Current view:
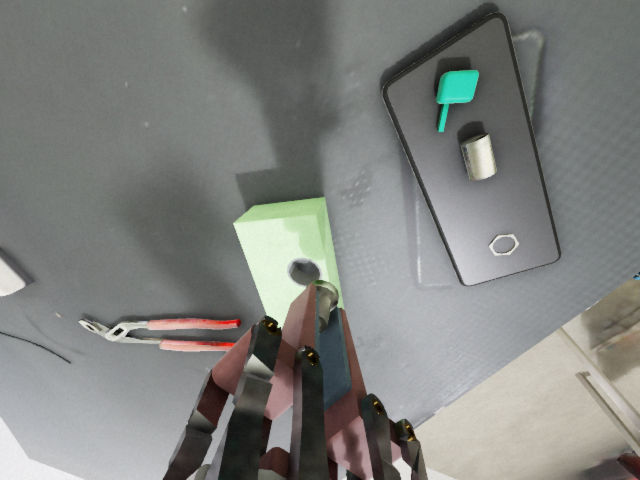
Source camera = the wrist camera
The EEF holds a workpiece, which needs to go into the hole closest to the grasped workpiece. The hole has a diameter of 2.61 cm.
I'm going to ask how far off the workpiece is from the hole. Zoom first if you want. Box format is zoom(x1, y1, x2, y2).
zoom(240, 180, 390, 330)
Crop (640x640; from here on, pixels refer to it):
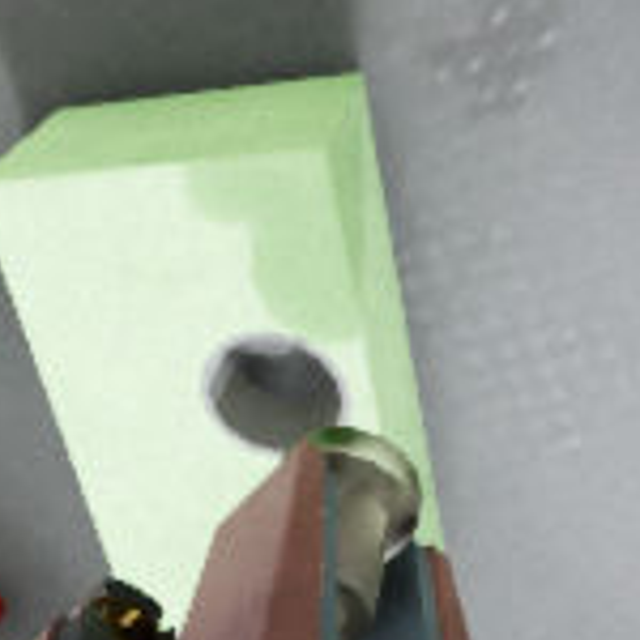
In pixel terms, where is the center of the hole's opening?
(274, 396)
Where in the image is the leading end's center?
(349, 485)
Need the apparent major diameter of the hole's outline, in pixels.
138
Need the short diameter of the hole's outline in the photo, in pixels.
108
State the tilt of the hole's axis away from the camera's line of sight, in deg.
38
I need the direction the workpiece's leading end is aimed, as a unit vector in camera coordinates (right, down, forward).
[0.19, -0.46, 0.87]
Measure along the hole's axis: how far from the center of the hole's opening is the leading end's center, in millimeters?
28.7 mm
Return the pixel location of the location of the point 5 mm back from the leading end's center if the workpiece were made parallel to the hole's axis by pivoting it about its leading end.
(344, 506)
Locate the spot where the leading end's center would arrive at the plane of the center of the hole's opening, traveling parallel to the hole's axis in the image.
(374, 384)
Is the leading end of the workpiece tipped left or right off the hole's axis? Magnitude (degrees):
1° right
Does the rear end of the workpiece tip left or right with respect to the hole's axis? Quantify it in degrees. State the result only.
1° left
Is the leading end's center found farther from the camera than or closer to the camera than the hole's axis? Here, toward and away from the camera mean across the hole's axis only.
Closer
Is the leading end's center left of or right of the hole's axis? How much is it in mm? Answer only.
17.5 mm right
